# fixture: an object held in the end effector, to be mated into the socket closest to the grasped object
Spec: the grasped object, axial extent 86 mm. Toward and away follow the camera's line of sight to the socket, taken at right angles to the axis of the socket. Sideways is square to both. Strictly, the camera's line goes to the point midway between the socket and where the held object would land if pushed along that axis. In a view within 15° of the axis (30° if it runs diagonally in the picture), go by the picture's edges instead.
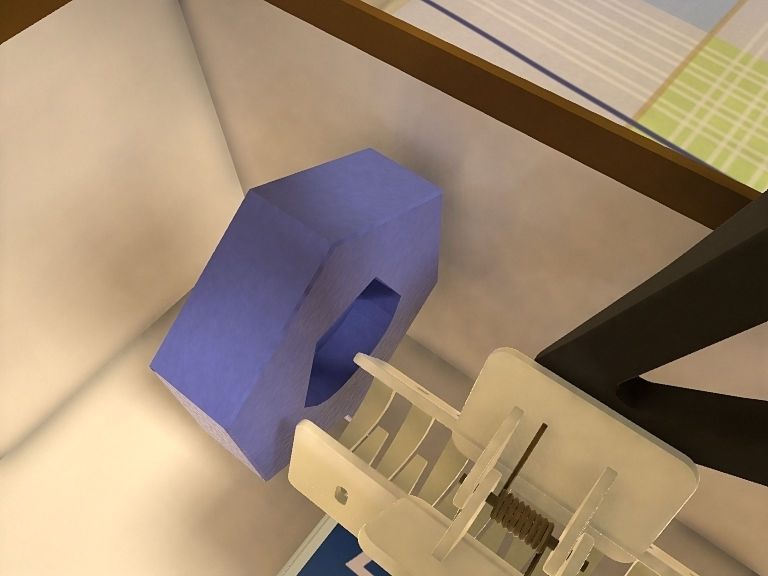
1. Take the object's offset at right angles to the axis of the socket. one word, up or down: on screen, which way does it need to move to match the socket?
up
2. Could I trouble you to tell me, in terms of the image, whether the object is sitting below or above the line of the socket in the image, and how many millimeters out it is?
Below, 14.6 mm
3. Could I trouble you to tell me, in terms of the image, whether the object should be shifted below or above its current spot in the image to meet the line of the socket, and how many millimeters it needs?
Above, 14.6 mm
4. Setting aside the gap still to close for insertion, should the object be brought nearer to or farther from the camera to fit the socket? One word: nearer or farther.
farther
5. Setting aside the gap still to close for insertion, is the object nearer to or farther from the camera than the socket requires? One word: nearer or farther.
nearer
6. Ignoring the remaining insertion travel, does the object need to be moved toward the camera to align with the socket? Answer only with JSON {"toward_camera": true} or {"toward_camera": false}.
{"toward_camera": false}
